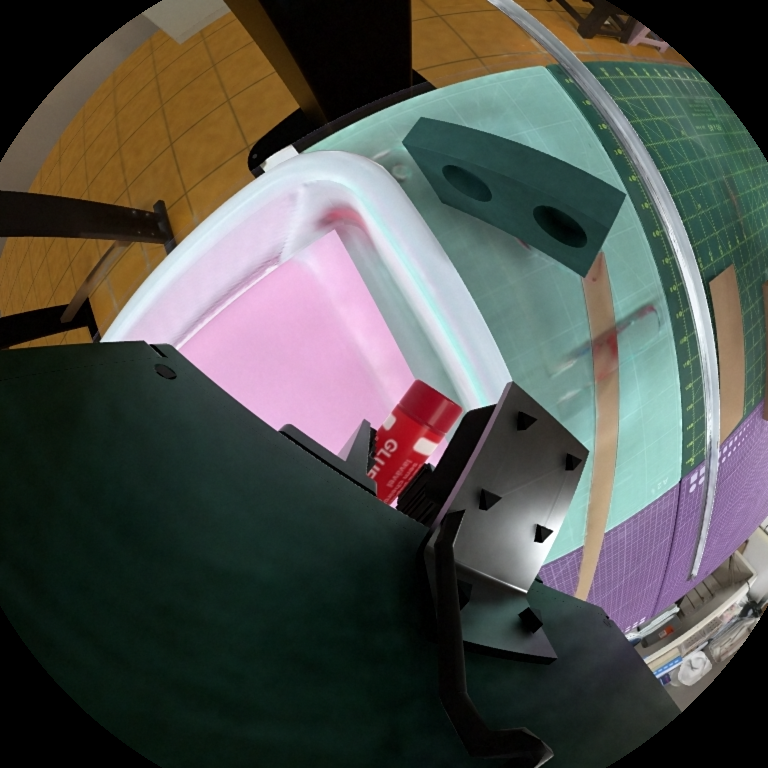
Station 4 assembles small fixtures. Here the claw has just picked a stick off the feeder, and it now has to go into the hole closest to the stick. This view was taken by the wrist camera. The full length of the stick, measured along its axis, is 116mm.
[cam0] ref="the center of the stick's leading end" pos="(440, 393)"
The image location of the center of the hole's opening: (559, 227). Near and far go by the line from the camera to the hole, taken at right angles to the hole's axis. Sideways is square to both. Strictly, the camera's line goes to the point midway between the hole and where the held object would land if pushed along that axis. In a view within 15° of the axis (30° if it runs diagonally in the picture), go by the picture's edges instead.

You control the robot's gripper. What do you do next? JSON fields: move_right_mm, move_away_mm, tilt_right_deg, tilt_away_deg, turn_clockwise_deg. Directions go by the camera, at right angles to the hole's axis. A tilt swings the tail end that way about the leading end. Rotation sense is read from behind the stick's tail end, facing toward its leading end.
{"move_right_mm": 5.2, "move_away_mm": -0.3, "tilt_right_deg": -2, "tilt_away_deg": 13, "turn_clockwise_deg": 0}
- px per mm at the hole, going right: 2.2
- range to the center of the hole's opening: 15.6 cm
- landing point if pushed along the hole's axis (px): (550, 221)
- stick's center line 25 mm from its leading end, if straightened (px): (411, 434)
